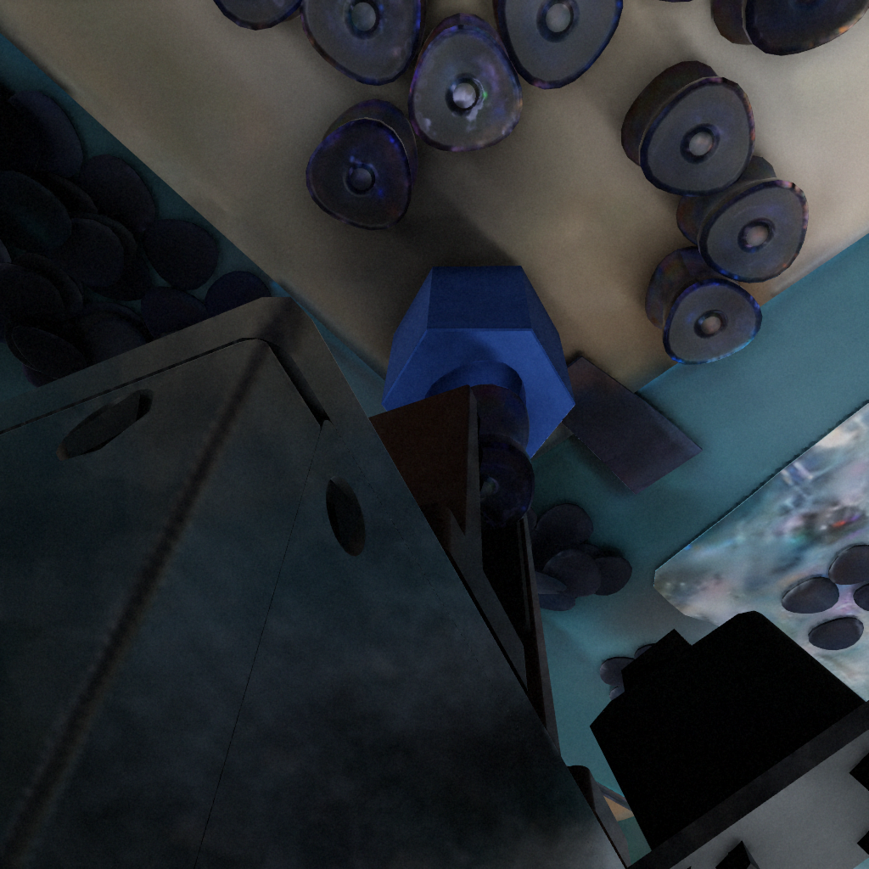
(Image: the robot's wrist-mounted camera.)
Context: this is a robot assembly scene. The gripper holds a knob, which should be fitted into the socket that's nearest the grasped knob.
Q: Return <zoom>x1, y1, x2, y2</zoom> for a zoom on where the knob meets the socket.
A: <zoom>370, 240, 610, 480</zoom>
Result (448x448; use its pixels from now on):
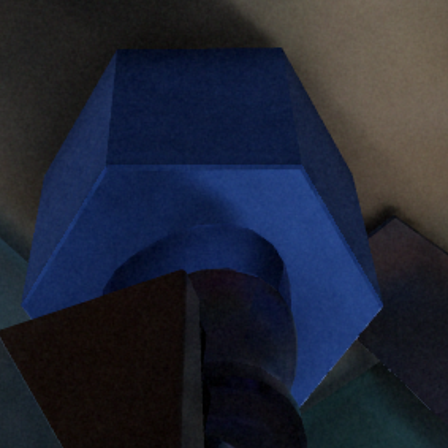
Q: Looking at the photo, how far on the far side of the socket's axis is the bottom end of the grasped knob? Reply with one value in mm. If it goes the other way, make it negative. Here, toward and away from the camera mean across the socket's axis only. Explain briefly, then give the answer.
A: Leading end at x=203, y=349, socket at x=201, y=308
Gap along the axis ≈ 11.8 mm
Pushed straight in, it lands at x=202, y=295
Its miss has a component of 12.8 px to the near side
Scale that way ≈ 6.52 px/mm
Offset = 12.8 / 6.52 = 2.0 mm
=> -2.0
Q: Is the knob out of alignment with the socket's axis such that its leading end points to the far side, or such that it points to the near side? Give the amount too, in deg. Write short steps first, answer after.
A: If it were straight, the knob would be seen about 36° from end-on
It's seen about 36° from end-on
Its rear end leans 36 - 36 = 0°
=> 0 deg
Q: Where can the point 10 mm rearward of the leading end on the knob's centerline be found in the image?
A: x=204, y=402
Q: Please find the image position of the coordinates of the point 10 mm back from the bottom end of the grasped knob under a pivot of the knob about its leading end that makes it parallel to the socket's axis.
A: x=205, y=401
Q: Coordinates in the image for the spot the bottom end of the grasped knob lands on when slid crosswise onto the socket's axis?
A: x=202, y=363
